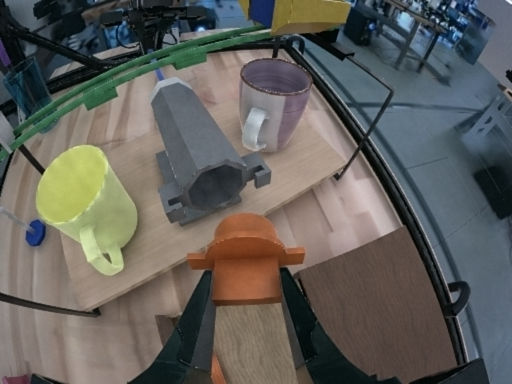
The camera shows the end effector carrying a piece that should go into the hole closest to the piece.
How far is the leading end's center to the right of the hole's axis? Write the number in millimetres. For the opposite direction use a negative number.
2.2

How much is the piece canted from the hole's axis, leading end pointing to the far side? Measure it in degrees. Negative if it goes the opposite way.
20

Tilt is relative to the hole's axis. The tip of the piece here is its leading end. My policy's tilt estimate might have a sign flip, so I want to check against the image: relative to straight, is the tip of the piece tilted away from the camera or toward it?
The tip is tilted away from the camera.

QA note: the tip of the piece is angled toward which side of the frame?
Right
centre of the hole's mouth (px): [216, 188]
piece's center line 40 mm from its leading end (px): [246, 291]
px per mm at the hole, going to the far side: 0.9
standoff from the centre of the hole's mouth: 40.5 mm
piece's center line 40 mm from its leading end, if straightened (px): [278, 289]
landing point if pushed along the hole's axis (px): [219, 187]
